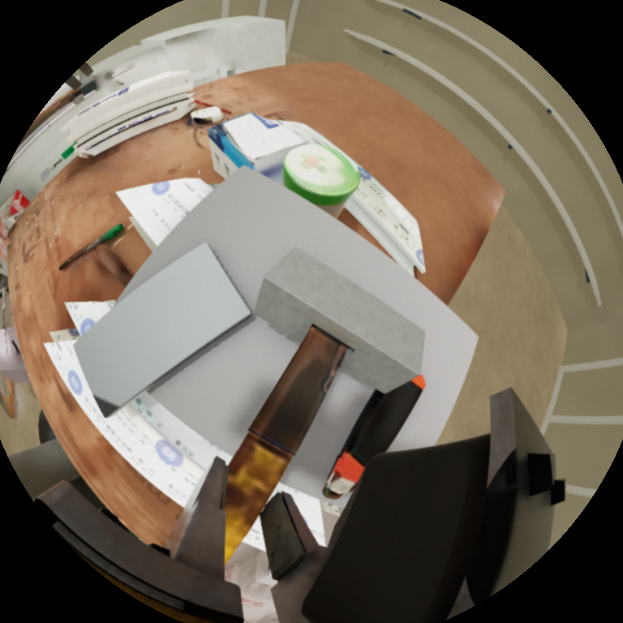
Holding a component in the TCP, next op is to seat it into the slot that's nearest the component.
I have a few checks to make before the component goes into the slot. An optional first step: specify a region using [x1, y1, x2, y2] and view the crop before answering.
[230, 300, 410, 480]
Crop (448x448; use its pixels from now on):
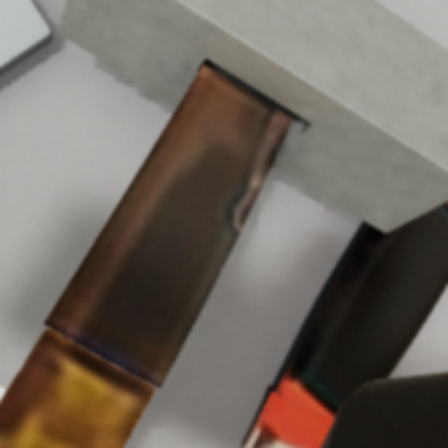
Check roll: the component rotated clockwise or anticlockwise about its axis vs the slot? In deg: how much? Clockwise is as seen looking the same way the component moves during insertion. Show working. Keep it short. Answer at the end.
Across its leading end, its midline runs from [203, 66] to [291, 119]
Matched to the slot, that would run from [204, 65] to [291, 120]
So it's rolled about 1° anticlockwise
Answer: anticlockwise, 1°
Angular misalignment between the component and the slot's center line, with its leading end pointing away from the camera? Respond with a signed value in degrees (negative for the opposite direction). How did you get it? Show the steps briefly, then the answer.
If it were straight, the component would be seen about 52° from end-on
It's seen about 56° from end-on
Its tail end leans 56 - 52 = 4° further from the camera, so its leading end points nearer to the camera
Answer: -4
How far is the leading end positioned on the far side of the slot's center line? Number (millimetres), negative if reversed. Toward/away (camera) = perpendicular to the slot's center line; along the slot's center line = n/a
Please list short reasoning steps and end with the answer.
Leading end at [248, 93], slot at [254, 98]
Gap along the axis ≈ 0.8 mm
Pushed straight in, it lands at [249, 90]
Its miss has a component of 4.6 px nearer to the camera
Scale that way ≈ 2.85 px/mm
Offset = 4.6 / 2.85 = 1.6 mm
Answer: -1.6
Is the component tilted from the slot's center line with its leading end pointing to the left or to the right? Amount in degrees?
right, 1°
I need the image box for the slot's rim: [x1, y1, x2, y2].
[195, 57, 312, 136]
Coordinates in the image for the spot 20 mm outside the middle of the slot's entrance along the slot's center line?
[218, 169]
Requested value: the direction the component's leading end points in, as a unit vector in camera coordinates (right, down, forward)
[0.43, -0.67, 0.60]
